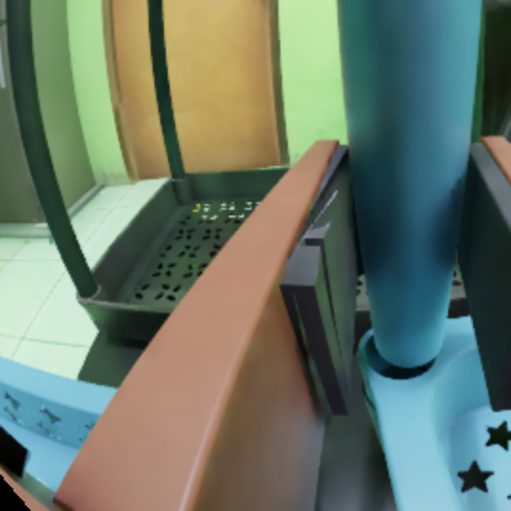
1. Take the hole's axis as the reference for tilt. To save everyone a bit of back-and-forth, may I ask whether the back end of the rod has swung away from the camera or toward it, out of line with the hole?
Toward
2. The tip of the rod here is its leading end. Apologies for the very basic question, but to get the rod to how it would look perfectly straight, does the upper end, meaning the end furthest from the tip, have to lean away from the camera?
Yes
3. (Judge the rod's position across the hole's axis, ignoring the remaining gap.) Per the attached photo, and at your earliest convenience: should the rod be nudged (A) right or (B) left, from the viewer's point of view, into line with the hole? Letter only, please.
B
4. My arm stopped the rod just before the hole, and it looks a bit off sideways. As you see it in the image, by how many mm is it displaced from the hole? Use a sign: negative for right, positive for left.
-2.1 mm
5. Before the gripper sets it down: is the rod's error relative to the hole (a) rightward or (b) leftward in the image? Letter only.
a
